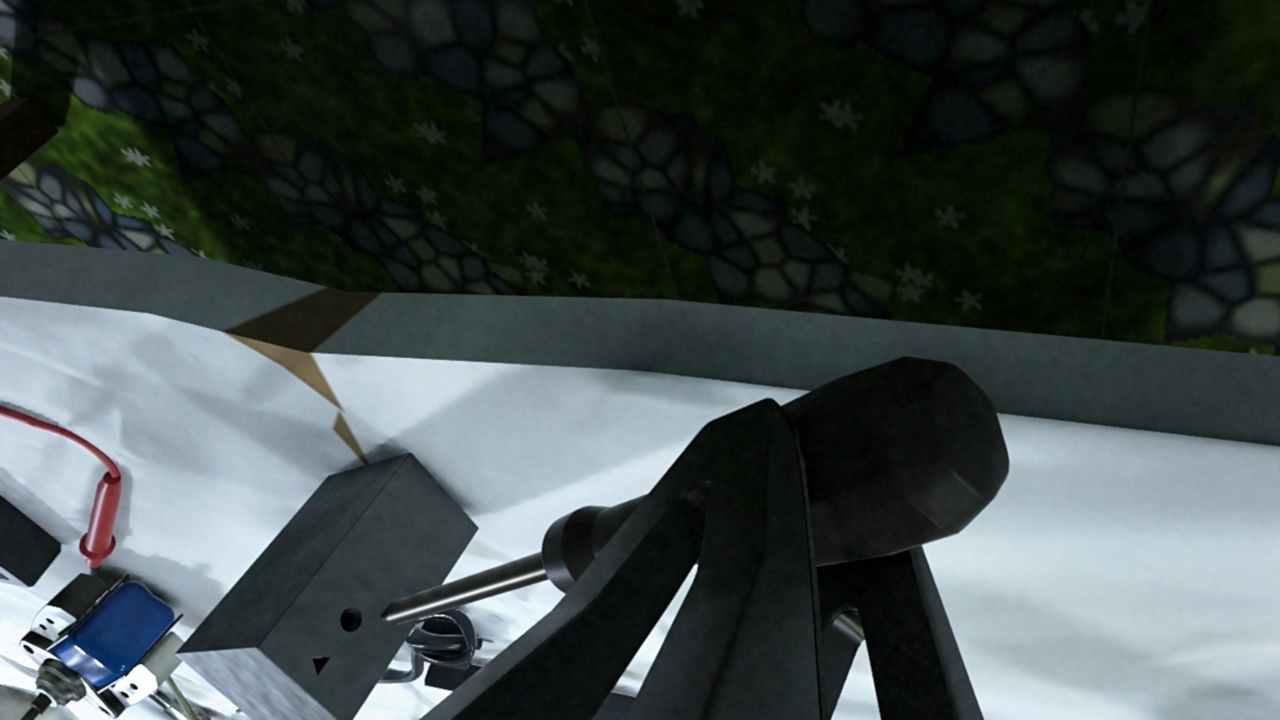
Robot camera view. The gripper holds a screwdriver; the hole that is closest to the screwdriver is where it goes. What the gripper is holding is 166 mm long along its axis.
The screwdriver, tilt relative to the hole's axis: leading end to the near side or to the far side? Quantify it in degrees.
9° to the far side
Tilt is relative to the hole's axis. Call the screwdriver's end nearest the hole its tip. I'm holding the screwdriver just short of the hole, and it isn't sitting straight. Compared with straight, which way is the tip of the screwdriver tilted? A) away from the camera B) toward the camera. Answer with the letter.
A
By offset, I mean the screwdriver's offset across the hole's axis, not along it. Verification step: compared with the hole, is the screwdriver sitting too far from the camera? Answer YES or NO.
NO
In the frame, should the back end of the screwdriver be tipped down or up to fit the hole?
down
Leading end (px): [384, 616]
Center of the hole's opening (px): [351, 619]
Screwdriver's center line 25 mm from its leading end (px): [432, 601]
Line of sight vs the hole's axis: 32°
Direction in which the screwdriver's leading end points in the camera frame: [-0.64, 0.34, 0.69]
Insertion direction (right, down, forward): [-0.76, 0.23, 0.61]
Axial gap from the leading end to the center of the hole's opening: 18.4 mm
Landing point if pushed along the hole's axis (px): [343, 620]
